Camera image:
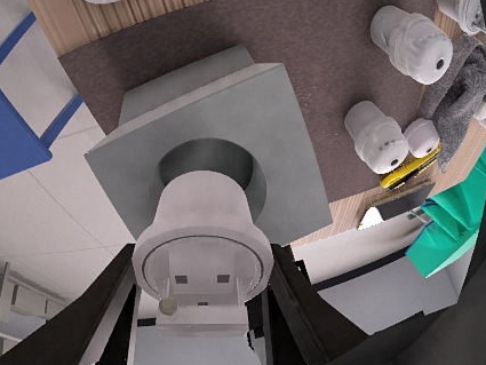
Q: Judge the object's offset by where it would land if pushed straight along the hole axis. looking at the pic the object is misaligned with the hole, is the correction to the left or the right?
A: to the right
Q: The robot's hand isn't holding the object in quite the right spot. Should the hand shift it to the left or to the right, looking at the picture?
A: It should shift it to the right.
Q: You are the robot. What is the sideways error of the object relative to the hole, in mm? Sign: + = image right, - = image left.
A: -2.5 mm
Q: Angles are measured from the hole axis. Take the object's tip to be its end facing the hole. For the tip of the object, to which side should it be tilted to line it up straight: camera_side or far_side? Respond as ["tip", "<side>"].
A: ["tip", "far_side"]
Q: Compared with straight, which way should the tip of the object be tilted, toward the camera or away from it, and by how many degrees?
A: Away from the camera, 10°
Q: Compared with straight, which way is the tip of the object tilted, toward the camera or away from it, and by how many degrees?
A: Toward the camera, 10°
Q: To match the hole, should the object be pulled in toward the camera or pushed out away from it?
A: Pulled in
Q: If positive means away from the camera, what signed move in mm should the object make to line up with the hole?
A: -3.2 mm
